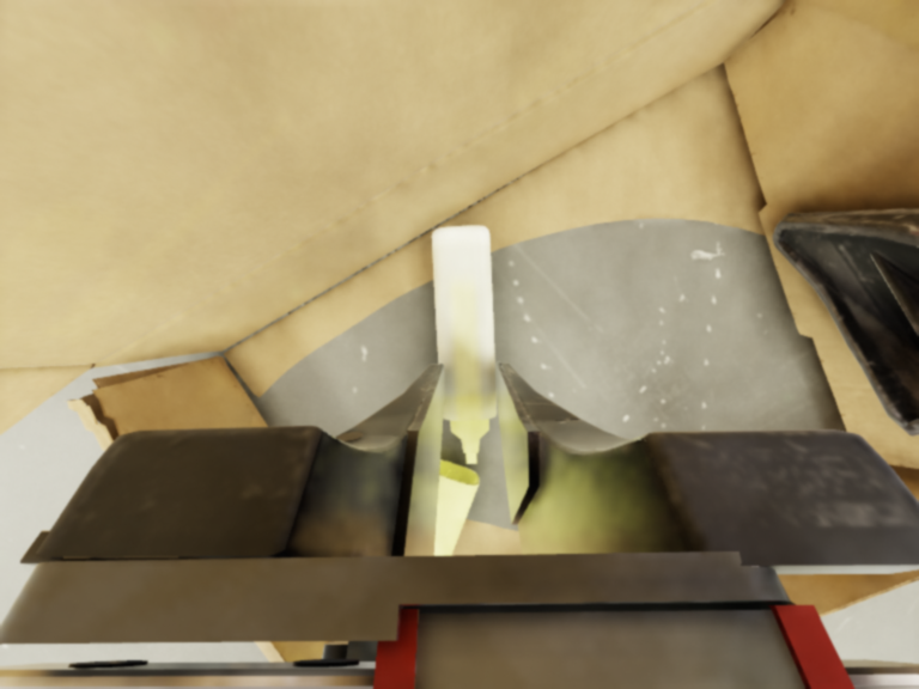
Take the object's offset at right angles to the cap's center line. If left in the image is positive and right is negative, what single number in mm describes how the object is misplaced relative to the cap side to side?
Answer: -5.3 mm
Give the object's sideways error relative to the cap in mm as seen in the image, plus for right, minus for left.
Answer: +5.3 mm
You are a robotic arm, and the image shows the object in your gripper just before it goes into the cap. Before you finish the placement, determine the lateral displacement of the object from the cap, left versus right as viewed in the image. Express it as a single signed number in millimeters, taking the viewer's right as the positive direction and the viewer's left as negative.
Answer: +5.3 mm
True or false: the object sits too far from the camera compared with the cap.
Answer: False
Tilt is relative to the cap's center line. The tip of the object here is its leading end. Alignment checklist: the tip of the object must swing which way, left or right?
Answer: left
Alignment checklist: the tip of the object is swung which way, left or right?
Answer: right
